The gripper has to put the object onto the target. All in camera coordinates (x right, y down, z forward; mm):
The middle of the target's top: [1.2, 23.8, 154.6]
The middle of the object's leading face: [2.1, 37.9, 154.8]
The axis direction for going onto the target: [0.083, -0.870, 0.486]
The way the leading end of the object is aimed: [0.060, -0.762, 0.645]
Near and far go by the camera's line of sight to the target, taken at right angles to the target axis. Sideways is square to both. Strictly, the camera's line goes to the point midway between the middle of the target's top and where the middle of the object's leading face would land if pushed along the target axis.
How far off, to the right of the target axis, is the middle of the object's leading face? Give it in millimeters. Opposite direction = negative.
2.0
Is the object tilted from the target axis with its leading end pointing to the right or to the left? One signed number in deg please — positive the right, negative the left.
-1
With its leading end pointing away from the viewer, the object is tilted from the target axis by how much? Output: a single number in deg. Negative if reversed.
11
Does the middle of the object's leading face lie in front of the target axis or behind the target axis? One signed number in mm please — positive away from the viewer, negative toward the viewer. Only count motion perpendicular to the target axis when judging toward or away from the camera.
7.0
